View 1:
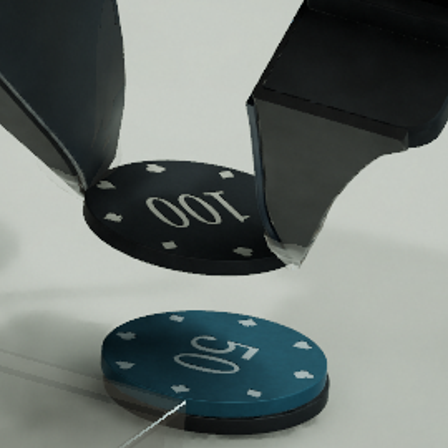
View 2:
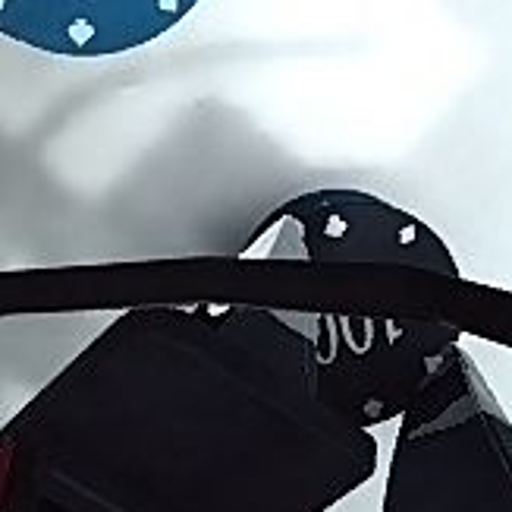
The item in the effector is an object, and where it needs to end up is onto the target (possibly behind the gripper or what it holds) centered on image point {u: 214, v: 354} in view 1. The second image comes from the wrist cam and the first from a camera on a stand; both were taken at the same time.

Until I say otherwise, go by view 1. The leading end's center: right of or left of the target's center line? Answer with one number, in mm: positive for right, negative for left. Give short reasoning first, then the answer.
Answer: Leading end at (196, 224), target at (214, 354)
Gap along the axis ≈ 23.0 mm
Pushed straight on, it lands at (186, 349)
Its miss has a component of 28.6 px left
Scale that way ≈ 5.89 px/mm
Offset = 28.6 / 5.89 = 4.9 mm
Final answer: -4.9
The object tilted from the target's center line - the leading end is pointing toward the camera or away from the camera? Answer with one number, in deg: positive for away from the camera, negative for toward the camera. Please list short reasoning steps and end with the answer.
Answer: If it were straight, the object would be seen about 68° from end-on
It's seen about 65° from end-on
Its tail end leans 68 - 65 = 3° toward the camera, so its leading end points away from the camera
Final answer: +3
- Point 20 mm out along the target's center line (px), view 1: (223, 245)
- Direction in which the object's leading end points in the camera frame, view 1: [-0.12, 0.88, 0.45]
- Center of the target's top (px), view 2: (339, 297)
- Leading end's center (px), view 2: (349, 314)
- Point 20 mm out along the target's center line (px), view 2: (369, 323)
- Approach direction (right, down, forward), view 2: [-0.30, -0.09, 0.95]
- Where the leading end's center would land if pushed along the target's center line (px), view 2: (316, 284)
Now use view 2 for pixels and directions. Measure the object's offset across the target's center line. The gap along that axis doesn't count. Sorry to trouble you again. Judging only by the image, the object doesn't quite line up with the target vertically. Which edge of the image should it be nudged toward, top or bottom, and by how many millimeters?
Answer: Bottom, 2.6 mm
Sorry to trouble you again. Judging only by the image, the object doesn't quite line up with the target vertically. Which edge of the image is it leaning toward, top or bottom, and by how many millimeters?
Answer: Top, 2.6 mm
